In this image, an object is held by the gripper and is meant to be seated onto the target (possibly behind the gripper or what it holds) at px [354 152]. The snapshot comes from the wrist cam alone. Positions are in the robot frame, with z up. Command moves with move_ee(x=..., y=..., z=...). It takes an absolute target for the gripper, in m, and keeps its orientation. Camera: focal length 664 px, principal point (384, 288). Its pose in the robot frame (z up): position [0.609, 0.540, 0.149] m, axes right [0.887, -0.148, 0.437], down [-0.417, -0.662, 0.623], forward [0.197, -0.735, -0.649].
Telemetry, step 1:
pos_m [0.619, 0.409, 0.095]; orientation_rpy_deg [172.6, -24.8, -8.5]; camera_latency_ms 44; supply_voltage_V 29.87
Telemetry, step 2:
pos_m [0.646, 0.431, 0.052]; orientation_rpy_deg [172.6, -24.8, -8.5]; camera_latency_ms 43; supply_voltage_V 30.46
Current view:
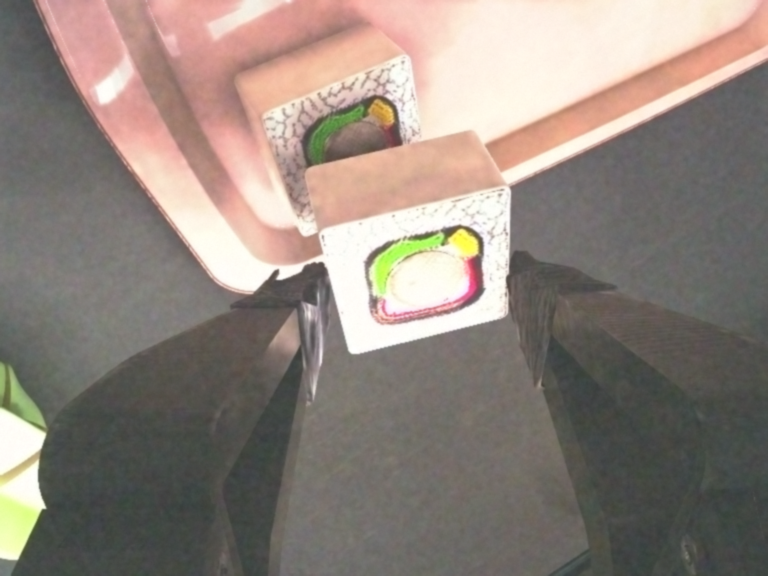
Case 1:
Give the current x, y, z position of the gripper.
[0.646, 0.431, 0.052]
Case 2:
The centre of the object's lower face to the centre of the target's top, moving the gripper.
move_ee(x=0.645, y=0.437, z=0.033)
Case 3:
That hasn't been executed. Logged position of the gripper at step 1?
[0.619, 0.409, 0.095]
